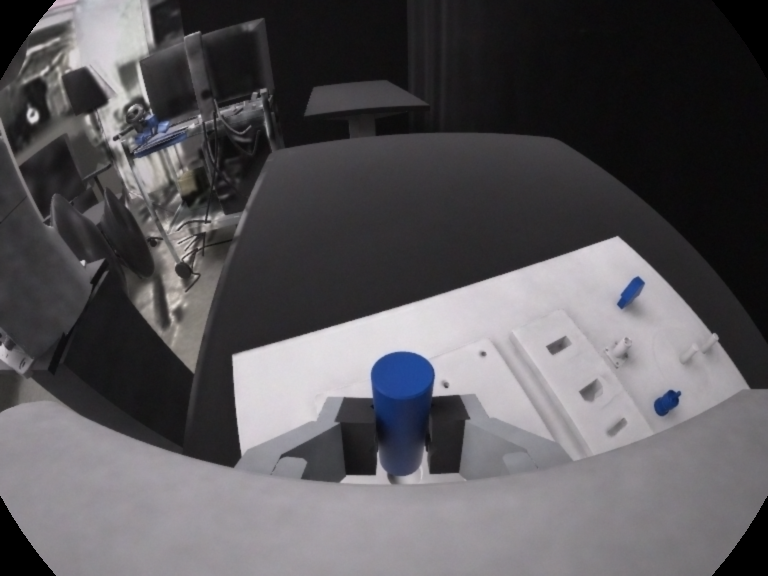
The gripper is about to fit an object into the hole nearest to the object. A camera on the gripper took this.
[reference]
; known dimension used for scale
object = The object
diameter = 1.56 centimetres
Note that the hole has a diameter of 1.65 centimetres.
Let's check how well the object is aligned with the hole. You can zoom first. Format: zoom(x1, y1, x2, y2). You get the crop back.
zoom(310, 320, 500, 510)
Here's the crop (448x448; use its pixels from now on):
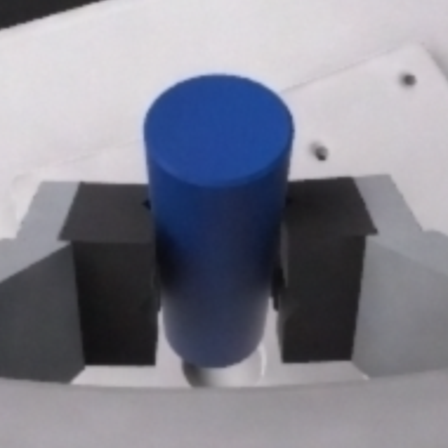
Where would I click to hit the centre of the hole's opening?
[223, 359]
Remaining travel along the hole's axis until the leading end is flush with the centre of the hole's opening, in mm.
Unclear when looking along the axis: about 24 to 40 mm. A side view would settle it.
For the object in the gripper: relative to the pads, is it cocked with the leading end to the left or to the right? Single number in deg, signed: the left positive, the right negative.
0
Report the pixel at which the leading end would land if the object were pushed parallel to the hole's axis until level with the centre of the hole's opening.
[211, 359]
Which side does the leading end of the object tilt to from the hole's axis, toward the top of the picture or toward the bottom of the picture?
down
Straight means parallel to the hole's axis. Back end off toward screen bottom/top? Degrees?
Toward screen top, 13°
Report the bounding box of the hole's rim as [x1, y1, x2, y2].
[181, 321, 265, 399]
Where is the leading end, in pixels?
[214, 324]
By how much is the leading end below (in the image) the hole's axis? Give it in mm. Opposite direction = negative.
-0.2
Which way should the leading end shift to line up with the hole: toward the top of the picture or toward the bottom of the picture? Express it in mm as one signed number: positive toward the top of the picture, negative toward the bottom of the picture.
-0.2
